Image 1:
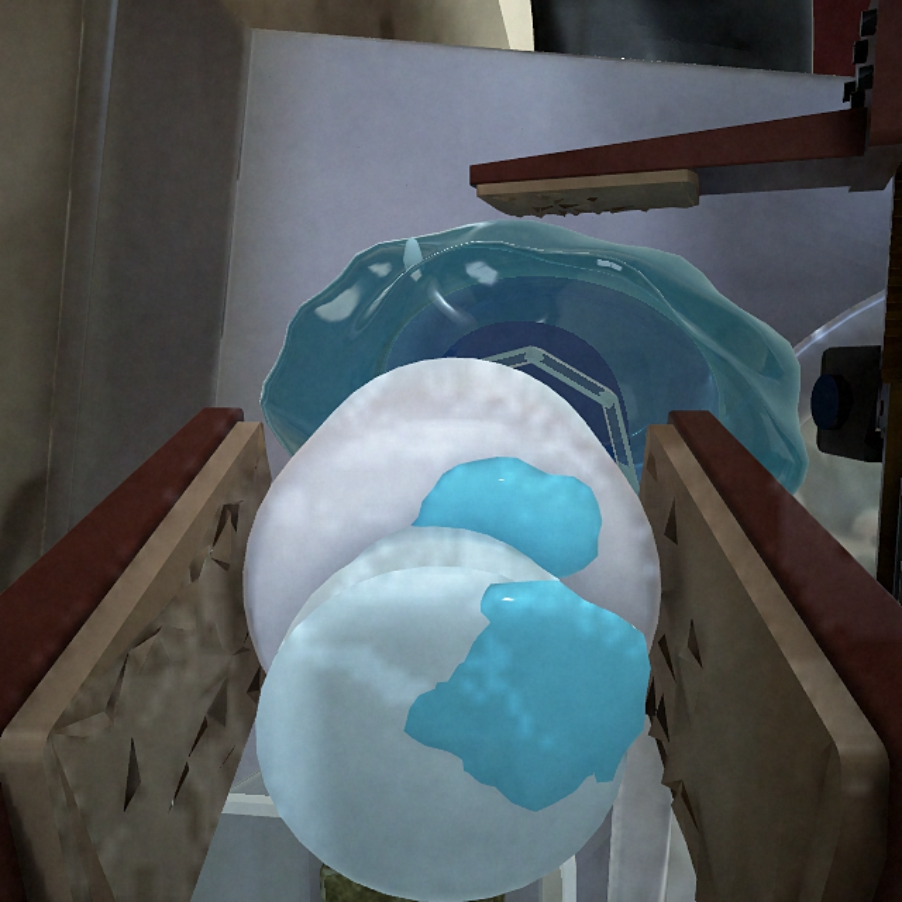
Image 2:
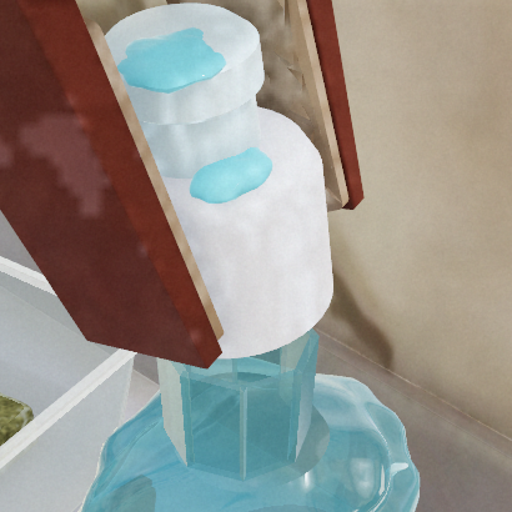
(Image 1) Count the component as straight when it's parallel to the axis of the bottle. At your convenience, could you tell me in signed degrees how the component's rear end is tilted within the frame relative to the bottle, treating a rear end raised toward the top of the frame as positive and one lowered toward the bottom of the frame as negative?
-6°

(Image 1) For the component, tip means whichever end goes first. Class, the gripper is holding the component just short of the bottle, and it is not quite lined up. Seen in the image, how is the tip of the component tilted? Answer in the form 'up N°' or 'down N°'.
up 6°

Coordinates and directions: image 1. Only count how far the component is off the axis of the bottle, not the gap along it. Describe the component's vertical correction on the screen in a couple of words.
Move it up

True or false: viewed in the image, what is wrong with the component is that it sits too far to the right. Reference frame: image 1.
False

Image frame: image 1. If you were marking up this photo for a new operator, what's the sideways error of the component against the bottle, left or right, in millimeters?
Left, 5 mm

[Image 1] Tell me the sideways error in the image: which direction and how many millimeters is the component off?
Left, 5 mm

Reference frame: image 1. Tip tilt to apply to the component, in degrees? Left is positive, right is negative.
-8°
